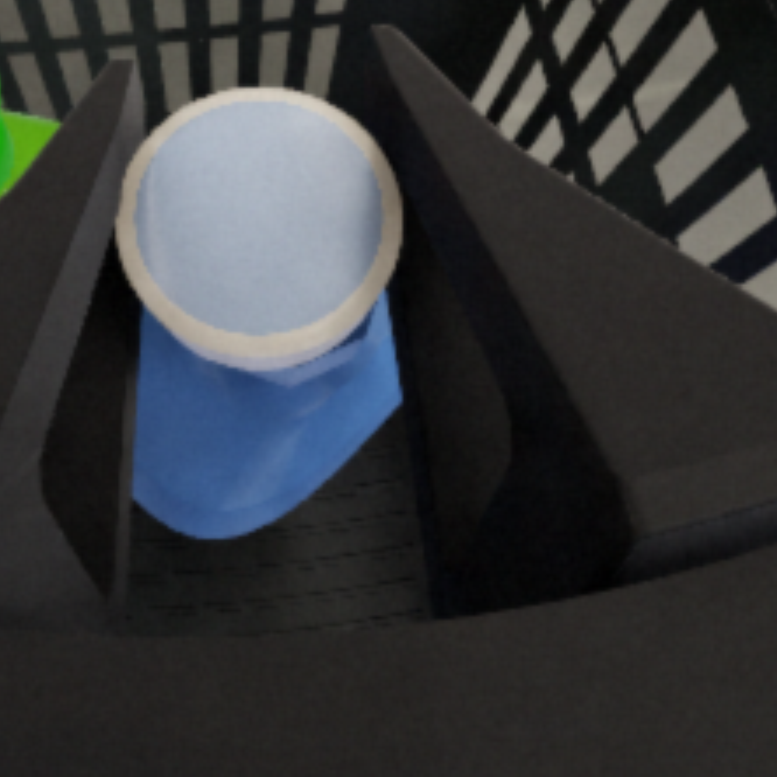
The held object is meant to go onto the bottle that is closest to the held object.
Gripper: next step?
Tilt the held object's tail end 5 degrees up in the image, pivoting on its bottom. Shift the held object 3.6 mm right and 2.1 mm down in the image. Then guide it straight on.
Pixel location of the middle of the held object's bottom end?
(261, 253)
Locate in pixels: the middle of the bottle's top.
(290, 274)
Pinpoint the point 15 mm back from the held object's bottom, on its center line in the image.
(259, 227)
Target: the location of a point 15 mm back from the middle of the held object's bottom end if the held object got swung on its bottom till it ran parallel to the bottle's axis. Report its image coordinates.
(262, 217)
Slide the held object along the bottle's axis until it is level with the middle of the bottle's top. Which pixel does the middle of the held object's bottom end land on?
(261, 259)
